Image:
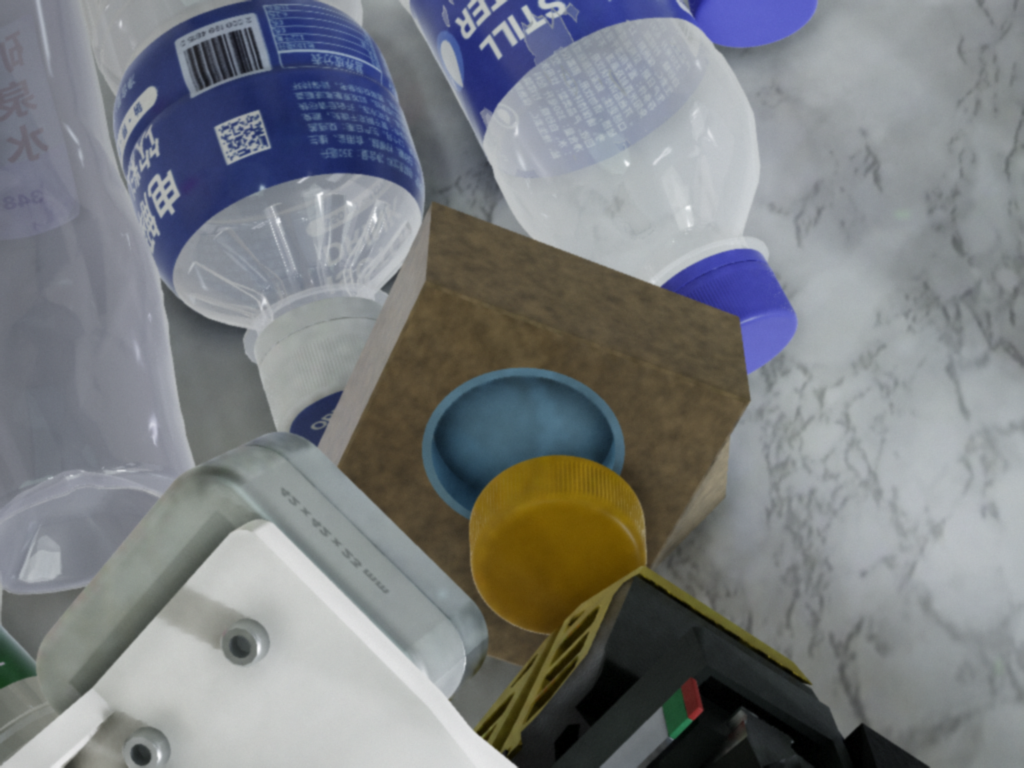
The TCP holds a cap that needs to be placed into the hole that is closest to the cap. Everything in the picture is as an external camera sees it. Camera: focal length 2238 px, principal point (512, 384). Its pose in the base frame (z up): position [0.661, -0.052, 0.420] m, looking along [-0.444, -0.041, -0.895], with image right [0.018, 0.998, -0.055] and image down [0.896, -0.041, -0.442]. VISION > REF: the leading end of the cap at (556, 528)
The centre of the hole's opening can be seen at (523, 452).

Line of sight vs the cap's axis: 35 deg
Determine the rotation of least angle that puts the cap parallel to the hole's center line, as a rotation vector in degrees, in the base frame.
[1, 3, -1]
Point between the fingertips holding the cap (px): (598, 624)
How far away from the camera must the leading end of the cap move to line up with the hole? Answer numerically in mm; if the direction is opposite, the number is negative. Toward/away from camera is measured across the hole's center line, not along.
-4.1
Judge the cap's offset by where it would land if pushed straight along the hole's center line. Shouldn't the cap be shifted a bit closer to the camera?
Yes
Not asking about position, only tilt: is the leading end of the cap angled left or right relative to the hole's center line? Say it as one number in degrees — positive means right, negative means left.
-1
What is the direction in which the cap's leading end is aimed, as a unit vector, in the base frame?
[-0.84, -0.03, -0.54]
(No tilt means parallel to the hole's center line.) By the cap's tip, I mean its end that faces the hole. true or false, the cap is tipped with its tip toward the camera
false
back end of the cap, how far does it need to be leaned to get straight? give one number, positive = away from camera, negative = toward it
+3°
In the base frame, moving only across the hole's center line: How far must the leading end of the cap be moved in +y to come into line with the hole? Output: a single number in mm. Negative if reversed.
-5.7
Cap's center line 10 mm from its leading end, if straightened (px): (557, 564)
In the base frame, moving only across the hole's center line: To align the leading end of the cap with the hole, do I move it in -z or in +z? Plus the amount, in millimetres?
+z, 3.8 mm
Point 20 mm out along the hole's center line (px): (522, 520)
